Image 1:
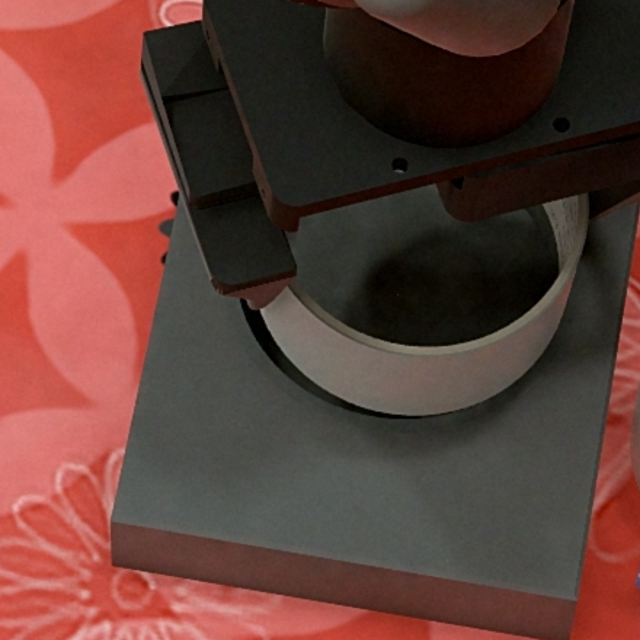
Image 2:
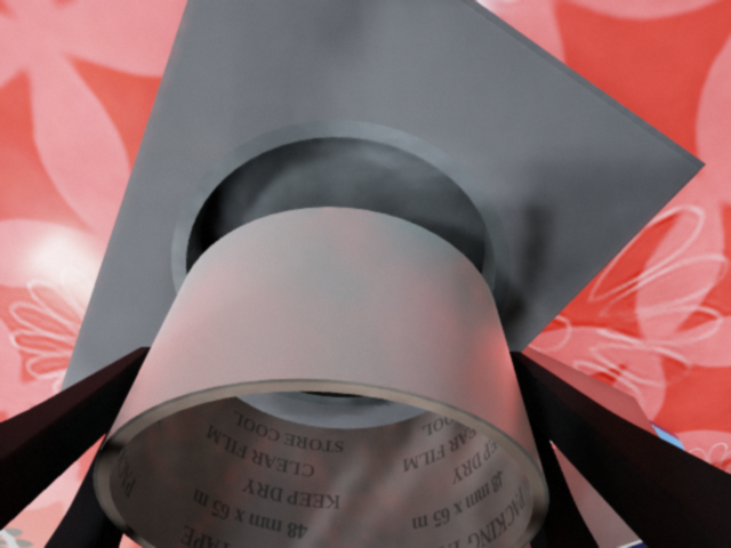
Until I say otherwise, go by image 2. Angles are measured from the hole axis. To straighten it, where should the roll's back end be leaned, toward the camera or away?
It should be leaned toward the camera.

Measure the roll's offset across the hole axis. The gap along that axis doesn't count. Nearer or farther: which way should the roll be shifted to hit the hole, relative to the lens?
Nearer

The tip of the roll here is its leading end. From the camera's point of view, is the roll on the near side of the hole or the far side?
The far side.

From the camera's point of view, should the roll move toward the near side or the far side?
Toward the near side.
